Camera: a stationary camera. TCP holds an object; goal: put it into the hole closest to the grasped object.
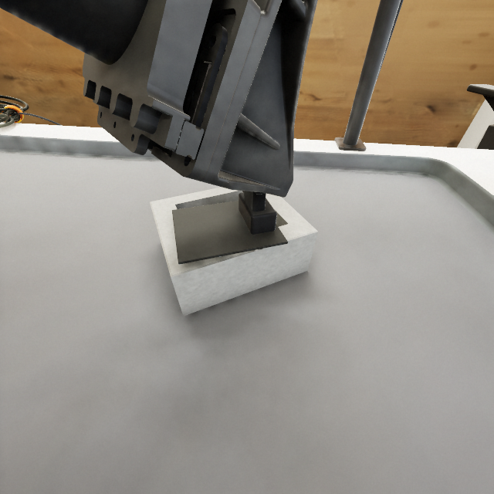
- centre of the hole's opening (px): (228, 213)
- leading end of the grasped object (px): (225, 226)
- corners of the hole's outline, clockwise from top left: (175, 204), (253, 187), (288, 223), (194, 250)
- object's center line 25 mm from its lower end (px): (223, 195)
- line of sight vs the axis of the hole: 56°
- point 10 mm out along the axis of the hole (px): (228, 202)
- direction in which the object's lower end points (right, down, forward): [-0.02, 0.75, 0.66]
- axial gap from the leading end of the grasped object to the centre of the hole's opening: 3.2 mm
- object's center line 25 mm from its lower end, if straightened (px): (223, 196)
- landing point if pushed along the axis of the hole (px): (225, 230)

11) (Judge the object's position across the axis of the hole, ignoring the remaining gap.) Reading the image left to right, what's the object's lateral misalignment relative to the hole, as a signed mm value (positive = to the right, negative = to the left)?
-3.2 mm

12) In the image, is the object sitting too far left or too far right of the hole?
Left

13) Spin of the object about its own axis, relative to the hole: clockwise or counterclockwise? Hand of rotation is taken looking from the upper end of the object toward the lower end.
clockwise

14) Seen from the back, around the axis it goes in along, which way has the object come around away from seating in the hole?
Clockwise

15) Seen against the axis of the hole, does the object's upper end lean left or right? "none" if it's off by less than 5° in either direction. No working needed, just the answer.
none

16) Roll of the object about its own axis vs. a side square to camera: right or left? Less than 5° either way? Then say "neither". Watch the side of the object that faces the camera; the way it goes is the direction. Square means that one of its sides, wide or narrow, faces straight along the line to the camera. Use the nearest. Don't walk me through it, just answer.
right

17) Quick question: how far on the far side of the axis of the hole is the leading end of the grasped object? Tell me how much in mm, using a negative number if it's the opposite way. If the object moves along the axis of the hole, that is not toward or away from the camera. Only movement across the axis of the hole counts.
-20.8
